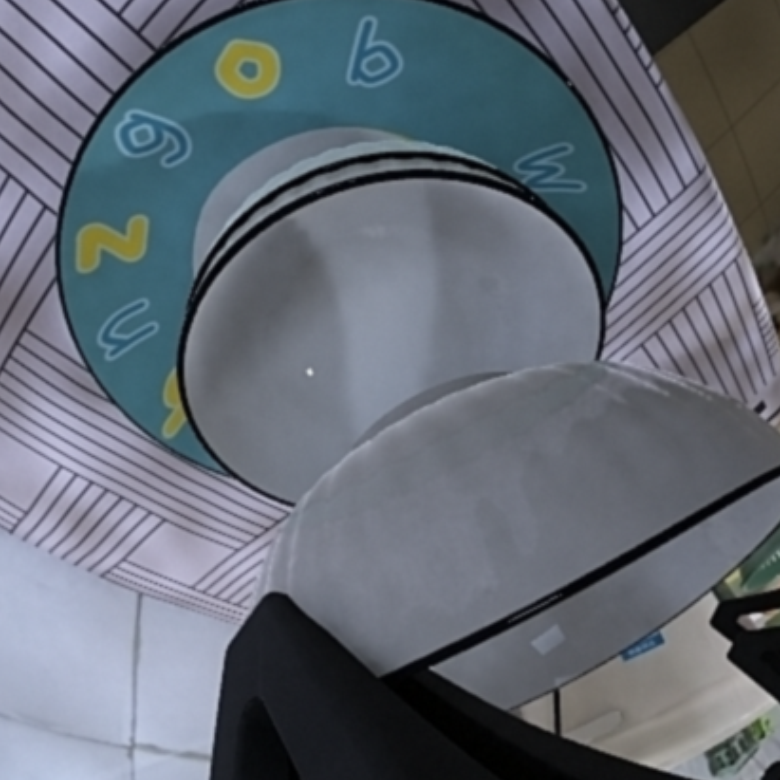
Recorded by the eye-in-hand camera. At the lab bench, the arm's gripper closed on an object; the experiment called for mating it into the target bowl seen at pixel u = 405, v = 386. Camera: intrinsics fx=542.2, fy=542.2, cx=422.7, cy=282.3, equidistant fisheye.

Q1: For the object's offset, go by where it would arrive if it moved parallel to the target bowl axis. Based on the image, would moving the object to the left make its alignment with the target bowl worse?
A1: No
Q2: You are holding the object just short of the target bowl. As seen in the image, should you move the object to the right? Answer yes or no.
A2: No
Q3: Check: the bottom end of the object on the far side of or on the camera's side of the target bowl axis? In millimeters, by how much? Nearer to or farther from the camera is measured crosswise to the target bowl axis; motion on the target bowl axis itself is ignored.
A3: Far side, 5 mm
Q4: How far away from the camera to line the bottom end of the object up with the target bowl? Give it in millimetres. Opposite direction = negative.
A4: -5
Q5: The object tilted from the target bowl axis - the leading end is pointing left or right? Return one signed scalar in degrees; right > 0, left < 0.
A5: -6
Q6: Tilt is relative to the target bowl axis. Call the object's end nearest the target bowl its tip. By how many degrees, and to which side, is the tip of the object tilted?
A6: 6° to the left
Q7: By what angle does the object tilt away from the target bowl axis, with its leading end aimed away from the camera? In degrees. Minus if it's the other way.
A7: -7
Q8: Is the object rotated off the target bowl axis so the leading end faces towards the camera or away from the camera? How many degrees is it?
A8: Towards, 7°
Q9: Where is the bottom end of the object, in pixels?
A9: (451, 456)
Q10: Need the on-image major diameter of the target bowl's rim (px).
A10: 425 px
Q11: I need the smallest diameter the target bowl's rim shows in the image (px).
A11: 324 px
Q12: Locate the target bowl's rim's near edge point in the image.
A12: (336, 191)
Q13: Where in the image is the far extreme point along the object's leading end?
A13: (465, 504)
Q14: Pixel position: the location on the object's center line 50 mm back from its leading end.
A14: (550, 641)
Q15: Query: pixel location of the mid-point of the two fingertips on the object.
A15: (277, 625)
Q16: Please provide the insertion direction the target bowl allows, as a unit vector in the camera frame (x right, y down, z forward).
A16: [-0.24, -0.51, 0.83]
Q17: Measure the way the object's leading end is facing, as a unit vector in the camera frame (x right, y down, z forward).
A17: [-0.36, -0.56, 0.75]
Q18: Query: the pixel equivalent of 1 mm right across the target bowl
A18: 3.8
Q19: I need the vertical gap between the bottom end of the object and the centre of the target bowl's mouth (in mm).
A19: 23 mm
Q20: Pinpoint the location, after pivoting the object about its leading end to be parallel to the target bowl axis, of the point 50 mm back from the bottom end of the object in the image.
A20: (524, 646)
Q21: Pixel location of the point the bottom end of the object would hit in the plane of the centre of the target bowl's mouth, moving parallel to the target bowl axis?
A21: (427, 393)
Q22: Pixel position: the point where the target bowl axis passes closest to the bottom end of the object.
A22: (426, 450)
